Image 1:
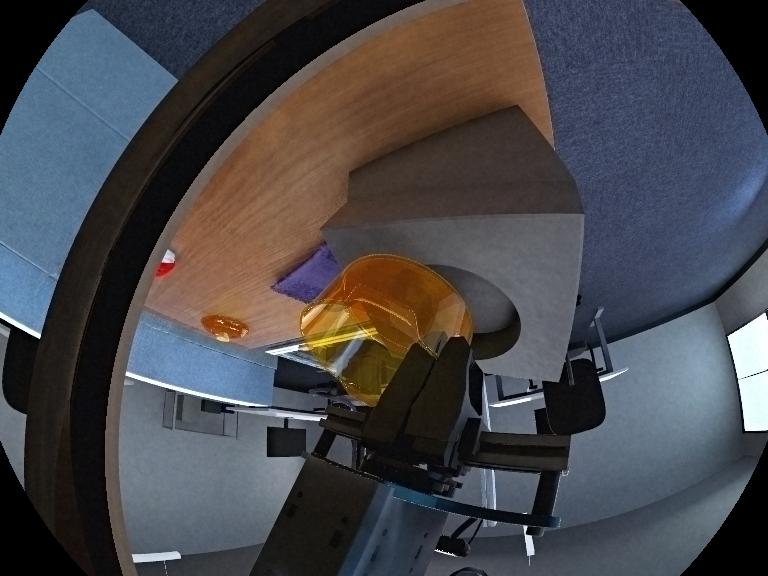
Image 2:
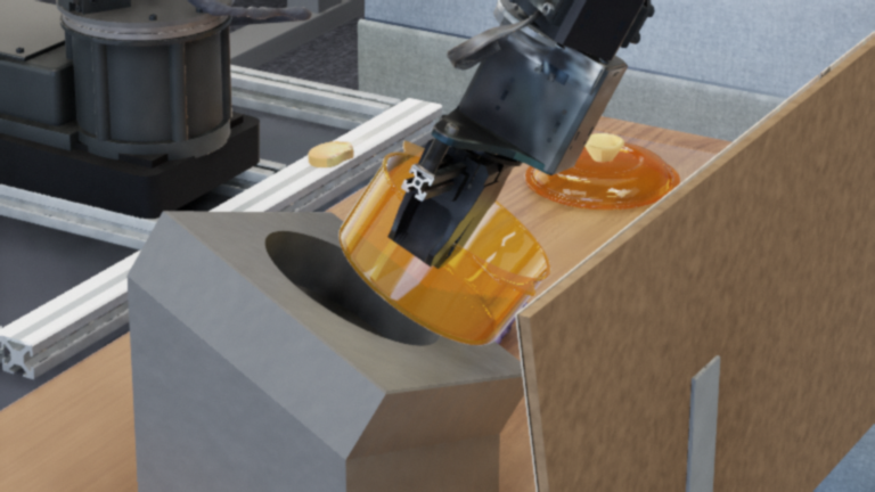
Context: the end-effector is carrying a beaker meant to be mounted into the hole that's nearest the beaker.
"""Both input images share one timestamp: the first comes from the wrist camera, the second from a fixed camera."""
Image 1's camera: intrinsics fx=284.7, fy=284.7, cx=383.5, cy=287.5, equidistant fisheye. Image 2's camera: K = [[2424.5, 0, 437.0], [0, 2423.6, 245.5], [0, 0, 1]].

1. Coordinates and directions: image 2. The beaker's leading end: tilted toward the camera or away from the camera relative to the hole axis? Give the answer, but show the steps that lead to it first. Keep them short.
If it were straight, the beaker would be seen about 73° from end-on
It's seen about 71° from end-on
Its rear end leans 73 - 71 = 2° toward the camera, so its leading end points away from the camera
Answer: Away
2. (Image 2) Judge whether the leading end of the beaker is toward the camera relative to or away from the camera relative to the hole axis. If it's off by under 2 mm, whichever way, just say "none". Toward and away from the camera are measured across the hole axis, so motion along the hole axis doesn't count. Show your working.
Image 2: leading end at (416, 286), hole at (352, 287)
Image 1: leading end at (403, 313), hole at (449, 320)
Let g be the gap along the axis, d the offset away from image 2's camera, and s the offset to the right in image 2
s ≈ 22.4 mm
In image 2 it looks 14.0 mm out along the axis: 0.95 g + 0.31 d = 14.0
In image 1 it looks -25.3 mm across the axis (right is positive): -0.66 d - 0.75 s = -25.3
Solving: g = 10.5 mm, d = 12.9 mm
Answer: Away
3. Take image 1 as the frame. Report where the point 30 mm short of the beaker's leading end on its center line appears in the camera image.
(378, 354)
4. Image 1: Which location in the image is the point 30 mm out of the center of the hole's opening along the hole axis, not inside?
(432, 363)
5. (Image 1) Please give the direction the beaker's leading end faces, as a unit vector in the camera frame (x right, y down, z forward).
[0.45, -0.62, 0.64]
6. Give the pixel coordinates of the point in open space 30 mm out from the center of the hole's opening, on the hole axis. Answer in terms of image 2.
(388, 227)
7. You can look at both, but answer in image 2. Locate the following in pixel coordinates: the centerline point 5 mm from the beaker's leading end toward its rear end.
(422, 277)
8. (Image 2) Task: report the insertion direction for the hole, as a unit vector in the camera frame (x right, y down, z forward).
[-0.50, 0.82, 0.28]
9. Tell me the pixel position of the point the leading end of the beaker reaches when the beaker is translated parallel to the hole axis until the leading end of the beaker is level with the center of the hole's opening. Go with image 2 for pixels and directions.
(403, 306)
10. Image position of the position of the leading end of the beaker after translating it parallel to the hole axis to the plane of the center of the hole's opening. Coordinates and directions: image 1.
(410, 299)
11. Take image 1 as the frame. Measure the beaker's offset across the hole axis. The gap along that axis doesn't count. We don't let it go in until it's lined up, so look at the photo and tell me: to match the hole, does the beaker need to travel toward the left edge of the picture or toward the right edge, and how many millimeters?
Toward the right edge, 25.7 mm
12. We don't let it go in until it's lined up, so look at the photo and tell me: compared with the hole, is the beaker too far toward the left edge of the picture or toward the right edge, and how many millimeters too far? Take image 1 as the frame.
Toward the left edge, 25.7 mm
